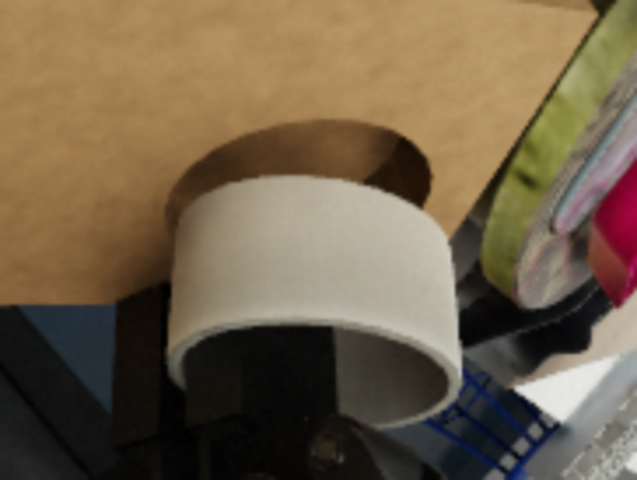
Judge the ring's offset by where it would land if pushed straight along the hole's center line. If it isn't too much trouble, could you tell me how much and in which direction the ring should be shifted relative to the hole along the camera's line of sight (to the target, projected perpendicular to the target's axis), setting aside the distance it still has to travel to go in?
2 mm toward the camera
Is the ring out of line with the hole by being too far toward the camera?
No
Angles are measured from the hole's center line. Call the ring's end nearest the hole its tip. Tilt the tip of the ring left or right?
Left
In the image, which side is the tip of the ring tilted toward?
Right
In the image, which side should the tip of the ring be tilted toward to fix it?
Left
